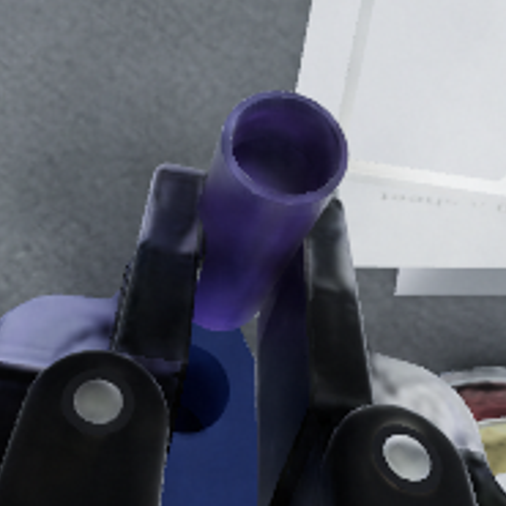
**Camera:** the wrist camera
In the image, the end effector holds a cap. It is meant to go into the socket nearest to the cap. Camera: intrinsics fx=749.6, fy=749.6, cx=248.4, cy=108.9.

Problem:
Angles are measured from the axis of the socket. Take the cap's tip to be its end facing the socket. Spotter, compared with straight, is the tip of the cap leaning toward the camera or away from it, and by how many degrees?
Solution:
Away from the camera, 11°
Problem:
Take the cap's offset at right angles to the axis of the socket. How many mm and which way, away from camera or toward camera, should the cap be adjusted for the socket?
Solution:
2.1 mm toward the camera.
